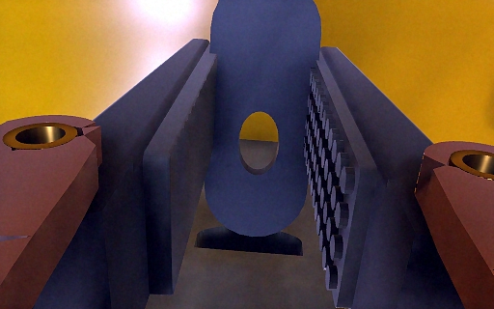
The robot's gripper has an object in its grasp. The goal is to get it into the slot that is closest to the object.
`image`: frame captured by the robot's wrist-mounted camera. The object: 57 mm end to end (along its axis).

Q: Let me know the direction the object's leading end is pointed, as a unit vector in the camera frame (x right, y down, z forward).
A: [-0.06, 0.98, 0.18]
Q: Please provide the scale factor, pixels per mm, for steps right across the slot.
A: 3.8
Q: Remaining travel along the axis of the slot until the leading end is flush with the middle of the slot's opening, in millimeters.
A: 9 mm
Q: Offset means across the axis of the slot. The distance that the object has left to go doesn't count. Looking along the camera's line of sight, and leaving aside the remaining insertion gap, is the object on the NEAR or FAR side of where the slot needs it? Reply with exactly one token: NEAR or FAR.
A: NEAR
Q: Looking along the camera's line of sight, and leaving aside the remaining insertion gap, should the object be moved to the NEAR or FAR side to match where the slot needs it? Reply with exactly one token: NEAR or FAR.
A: FAR
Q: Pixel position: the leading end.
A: (252, 232)
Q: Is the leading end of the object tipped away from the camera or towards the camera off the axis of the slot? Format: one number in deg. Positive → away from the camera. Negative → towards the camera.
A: -18
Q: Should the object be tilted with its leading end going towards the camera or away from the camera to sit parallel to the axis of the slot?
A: away
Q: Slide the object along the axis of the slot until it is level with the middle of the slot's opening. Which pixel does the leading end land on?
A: (250, 262)
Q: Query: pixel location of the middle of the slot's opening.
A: (249, 237)
